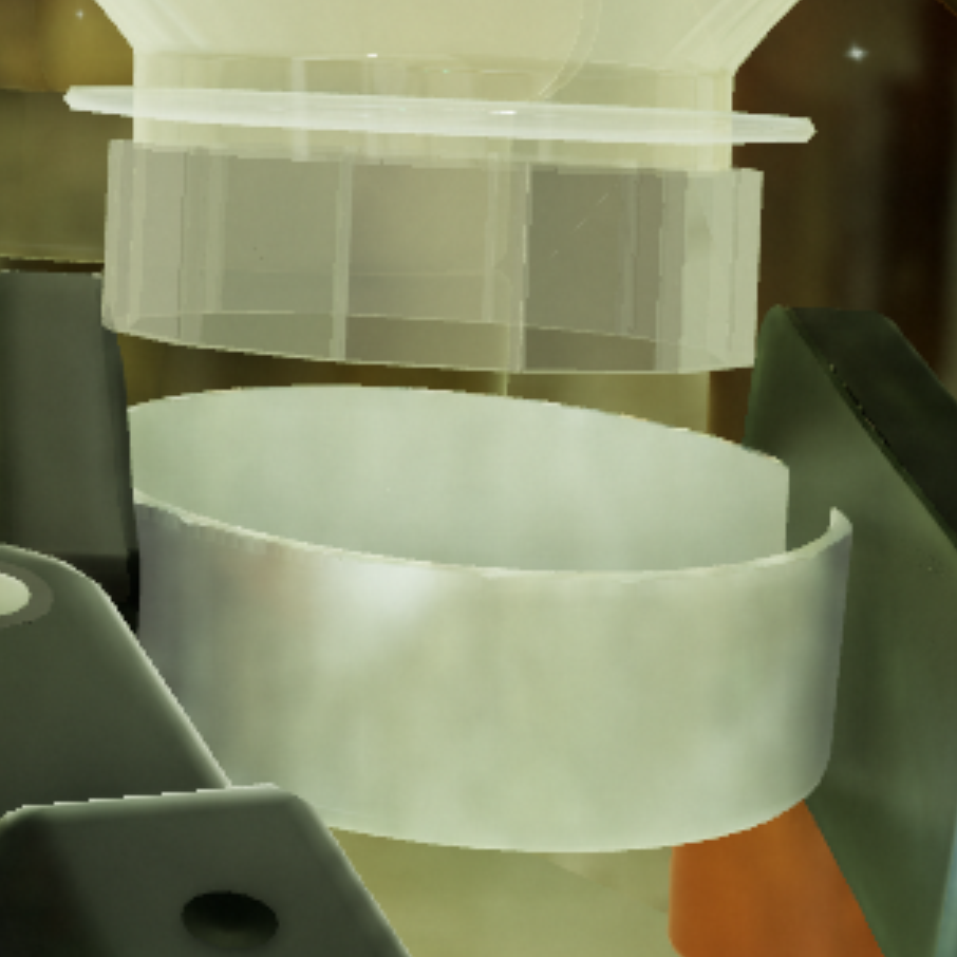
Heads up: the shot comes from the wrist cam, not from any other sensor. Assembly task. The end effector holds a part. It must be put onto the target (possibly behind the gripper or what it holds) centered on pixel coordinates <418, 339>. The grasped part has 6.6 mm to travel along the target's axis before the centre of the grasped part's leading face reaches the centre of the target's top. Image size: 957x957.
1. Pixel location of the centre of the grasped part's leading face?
x=455, y=468
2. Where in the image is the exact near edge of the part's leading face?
x=452, y=569
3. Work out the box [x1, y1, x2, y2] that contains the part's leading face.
[77, 384, 854, 577]
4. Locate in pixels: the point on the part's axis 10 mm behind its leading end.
x=442, y=650
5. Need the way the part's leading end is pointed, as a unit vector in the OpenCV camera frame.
[0.04, -0.99, -0.11]
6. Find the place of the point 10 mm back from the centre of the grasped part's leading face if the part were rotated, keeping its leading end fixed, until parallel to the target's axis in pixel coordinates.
x=447, y=655
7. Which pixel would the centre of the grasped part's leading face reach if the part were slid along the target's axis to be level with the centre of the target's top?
x=460, y=344
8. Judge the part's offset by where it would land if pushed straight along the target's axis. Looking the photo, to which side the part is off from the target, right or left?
Right
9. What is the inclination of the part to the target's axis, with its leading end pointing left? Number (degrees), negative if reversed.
-1
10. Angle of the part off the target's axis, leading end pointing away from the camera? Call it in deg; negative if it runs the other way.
-7
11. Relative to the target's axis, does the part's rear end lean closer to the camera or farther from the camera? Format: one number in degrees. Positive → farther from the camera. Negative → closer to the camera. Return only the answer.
7
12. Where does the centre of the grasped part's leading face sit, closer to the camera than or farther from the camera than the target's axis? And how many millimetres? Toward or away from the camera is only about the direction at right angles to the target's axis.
Closer, 1.6 mm
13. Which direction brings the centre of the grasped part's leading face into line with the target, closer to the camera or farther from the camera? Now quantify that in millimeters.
Farther, 1.6 mm
